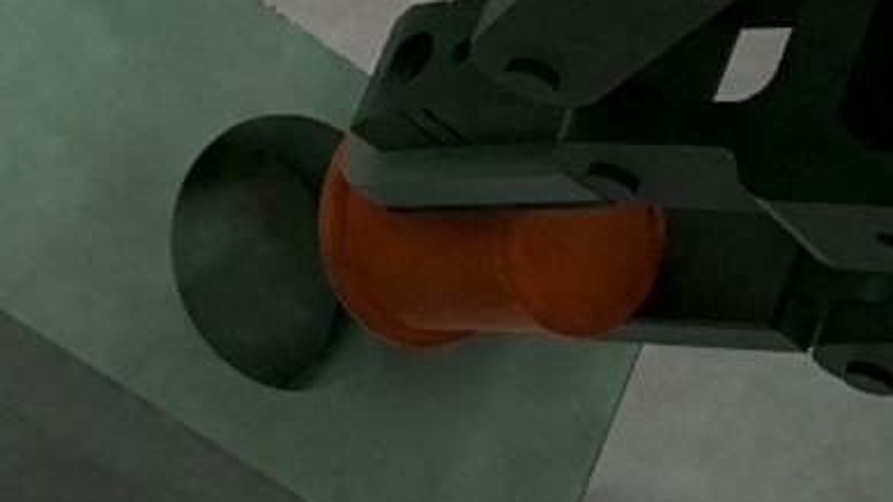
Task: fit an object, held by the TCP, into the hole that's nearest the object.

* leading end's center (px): [425, 216]
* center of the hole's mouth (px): [295, 251]
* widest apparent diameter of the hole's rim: 281 px
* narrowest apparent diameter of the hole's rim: 239 px
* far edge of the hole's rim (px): [408, 221]
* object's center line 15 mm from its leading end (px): [507, 227]
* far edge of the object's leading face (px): [528, 189]
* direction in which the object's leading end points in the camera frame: [-0.44, -0.08, 0.89]
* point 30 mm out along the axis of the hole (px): [441, 213]
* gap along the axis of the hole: 5.4 mm
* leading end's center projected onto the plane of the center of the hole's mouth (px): [400, 223]
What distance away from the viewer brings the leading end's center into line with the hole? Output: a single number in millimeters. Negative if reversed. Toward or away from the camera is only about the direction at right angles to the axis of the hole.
-15.3
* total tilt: 14°
